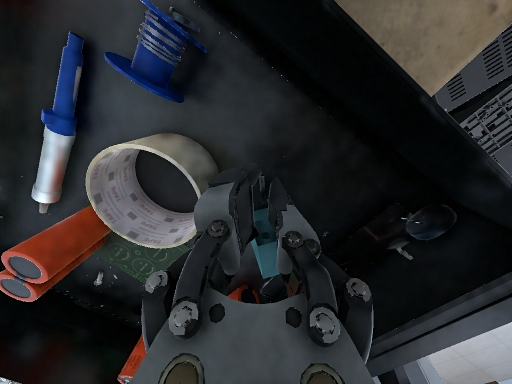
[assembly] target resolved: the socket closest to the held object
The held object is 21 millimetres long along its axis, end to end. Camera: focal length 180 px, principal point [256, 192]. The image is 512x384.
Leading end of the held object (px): [264, 202]
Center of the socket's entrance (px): [265, 235]
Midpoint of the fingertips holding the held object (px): [264, 186]
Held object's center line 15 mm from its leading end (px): [262, 183]
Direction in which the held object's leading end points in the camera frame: [0.11, 0.93, 0.34]
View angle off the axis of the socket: 52°
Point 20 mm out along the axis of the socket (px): [262, 214]
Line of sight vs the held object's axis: 66°
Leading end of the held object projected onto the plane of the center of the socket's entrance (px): [268, 234]
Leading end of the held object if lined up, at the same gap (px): [261, 203]
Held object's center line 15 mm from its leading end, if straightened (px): [262, 184]

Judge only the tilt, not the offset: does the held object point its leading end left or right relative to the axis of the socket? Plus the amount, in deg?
1° left
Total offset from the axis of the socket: 2.4 mm
